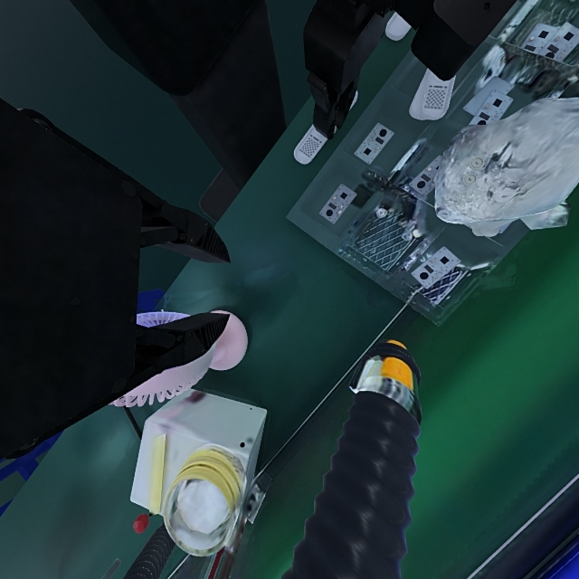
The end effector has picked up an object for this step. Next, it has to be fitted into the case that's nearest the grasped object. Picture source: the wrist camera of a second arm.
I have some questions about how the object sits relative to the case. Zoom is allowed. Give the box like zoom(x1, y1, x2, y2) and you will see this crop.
zoom(250, 20, 410, 180)
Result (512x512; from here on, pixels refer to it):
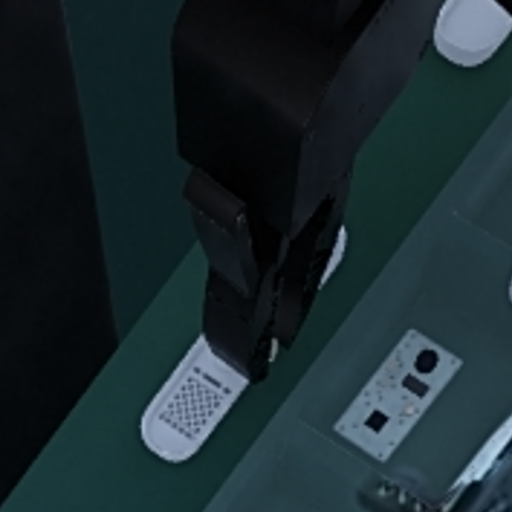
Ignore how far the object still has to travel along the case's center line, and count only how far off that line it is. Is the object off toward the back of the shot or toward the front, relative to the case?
Toward the front
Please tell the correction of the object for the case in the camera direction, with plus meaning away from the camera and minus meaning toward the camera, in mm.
+10 mm
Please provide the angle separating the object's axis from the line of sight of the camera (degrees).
39
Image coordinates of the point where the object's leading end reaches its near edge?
[258, 367]
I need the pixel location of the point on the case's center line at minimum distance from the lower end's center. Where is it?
[241, 333]
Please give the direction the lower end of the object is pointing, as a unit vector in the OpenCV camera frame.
[0.14, -0.02, 0.99]
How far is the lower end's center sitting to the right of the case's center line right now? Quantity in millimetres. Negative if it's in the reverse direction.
11
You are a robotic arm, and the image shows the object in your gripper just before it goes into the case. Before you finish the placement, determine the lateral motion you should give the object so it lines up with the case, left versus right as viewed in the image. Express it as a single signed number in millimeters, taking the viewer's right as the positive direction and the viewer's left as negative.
-11 mm
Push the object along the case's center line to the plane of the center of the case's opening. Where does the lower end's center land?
[259, 351]
